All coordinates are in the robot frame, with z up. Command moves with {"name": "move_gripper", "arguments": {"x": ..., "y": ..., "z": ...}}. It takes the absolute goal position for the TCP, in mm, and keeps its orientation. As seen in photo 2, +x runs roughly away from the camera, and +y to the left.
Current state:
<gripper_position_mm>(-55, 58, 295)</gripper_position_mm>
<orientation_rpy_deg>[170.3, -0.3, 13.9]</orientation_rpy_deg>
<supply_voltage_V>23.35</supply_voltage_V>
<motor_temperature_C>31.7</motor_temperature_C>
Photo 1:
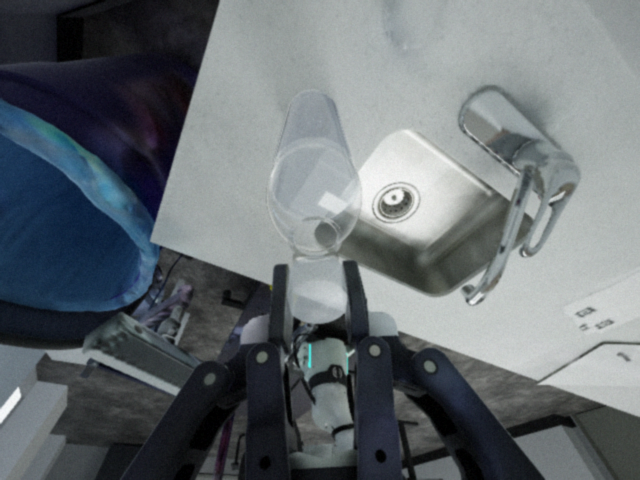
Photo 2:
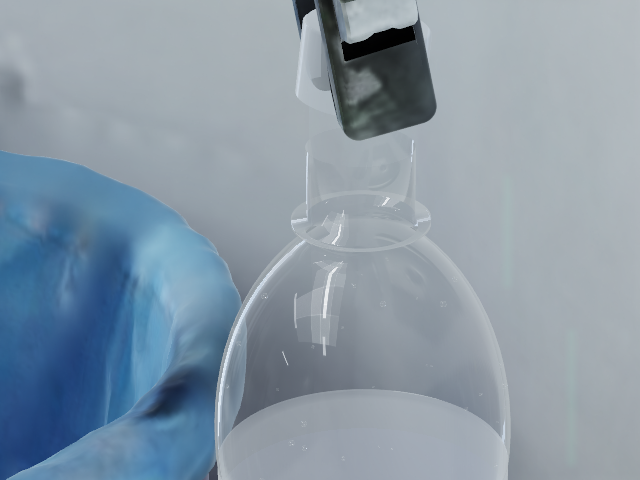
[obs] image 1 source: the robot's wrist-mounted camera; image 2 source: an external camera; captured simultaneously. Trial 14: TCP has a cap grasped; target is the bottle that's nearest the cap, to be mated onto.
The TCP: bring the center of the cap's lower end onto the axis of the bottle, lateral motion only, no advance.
{"name": "move_gripper", "arguments": {"x": -54, "y": 58, "z": 295}}
